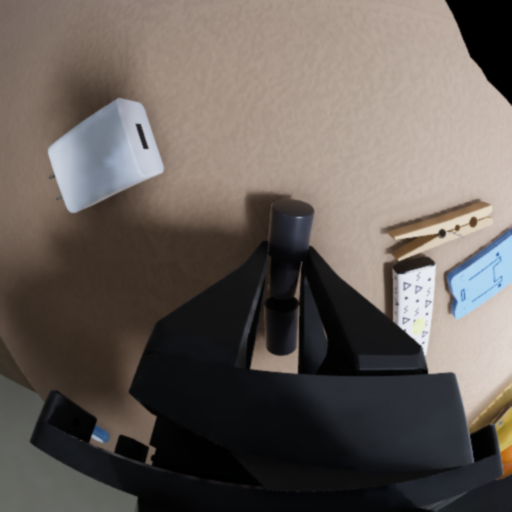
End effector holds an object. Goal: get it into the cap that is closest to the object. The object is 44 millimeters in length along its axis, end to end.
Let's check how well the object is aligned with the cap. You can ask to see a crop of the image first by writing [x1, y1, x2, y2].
[190, 180, 340, 330]
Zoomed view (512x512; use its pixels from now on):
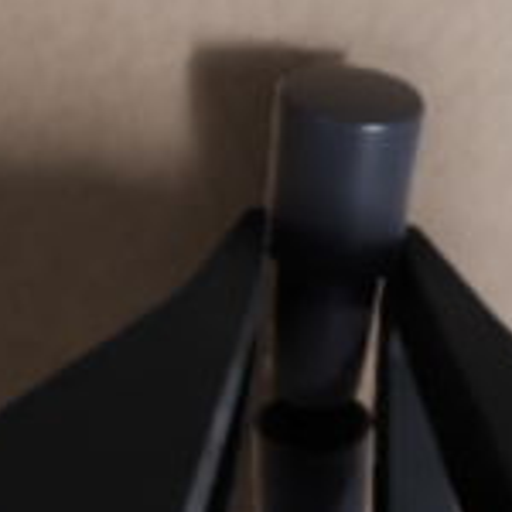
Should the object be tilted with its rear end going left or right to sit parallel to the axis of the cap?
left
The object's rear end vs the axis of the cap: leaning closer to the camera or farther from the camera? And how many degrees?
closer, 10°
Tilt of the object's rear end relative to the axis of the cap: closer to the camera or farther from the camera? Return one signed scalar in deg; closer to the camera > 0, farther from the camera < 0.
10
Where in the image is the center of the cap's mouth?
[312, 418]
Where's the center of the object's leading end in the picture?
[314, 376]
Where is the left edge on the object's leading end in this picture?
[266, 372]
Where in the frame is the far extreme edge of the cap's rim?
[312, 391]
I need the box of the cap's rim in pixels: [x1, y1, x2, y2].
[259, 391, 365, 449]
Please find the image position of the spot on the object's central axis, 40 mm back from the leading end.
[349, 119]
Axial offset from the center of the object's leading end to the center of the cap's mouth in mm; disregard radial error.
7.3 mm
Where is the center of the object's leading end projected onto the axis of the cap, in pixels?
[312, 376]
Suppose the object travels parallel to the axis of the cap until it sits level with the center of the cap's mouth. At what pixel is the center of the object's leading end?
[314, 419]
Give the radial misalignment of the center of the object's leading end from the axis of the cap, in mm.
0.2 mm
